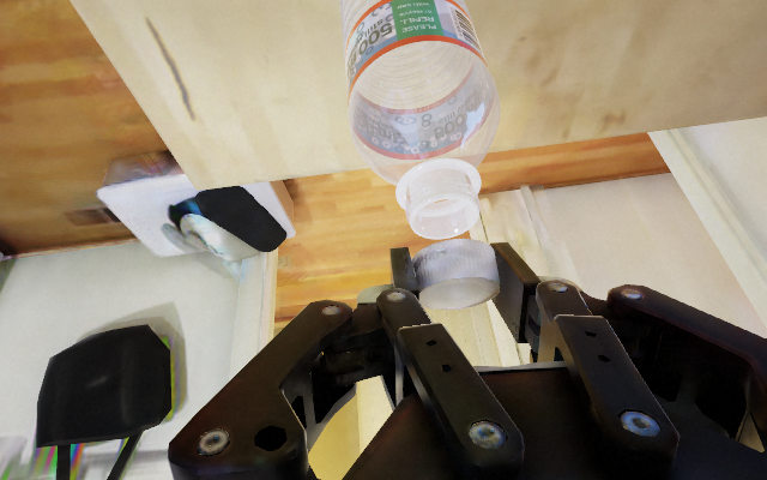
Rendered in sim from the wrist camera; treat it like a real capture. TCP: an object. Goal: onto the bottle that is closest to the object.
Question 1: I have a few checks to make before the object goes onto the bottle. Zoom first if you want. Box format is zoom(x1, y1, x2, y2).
zoom(370, 170, 510, 310)
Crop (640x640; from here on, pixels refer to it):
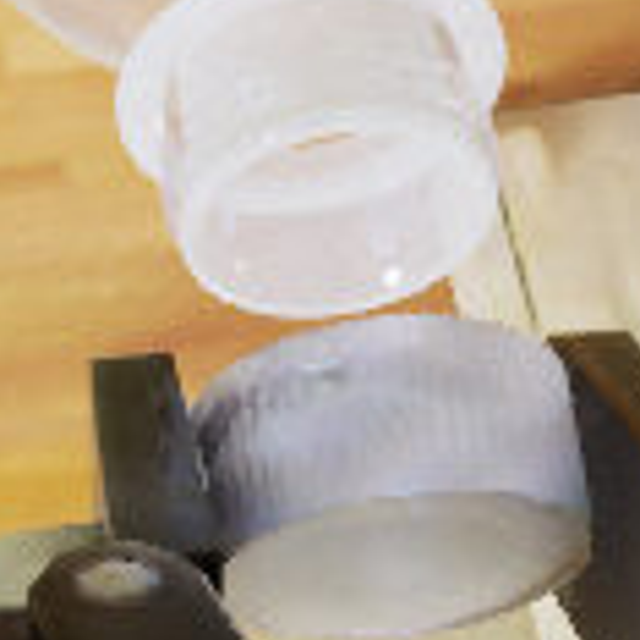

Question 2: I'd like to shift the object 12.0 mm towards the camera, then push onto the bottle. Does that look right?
No. Swing the object's back end 4.8 degrees towards the camera, pivoting on its leading end. Then make that move, and push it straight on.

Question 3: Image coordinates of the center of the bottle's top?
x=339, y=225

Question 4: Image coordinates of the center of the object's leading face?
x=373, y=405

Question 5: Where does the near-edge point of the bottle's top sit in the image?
x=318, y=125

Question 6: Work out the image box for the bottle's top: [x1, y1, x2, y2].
[179, 121, 499, 318]

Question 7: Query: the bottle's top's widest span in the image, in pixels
322 px

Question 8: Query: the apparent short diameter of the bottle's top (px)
189 px

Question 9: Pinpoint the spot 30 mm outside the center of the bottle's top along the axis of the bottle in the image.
x=408, y=566

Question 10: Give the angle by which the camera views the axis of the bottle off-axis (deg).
53.6 degrees

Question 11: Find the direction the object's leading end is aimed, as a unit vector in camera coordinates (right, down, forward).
[-0.07, -0.86, 0.50]

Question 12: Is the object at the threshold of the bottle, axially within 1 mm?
no

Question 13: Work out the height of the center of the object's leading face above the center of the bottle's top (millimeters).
9.3 mm

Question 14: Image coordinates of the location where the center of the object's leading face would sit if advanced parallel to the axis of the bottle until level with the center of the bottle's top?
x=354, y=310

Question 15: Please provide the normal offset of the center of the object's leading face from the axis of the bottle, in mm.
12.0 mm
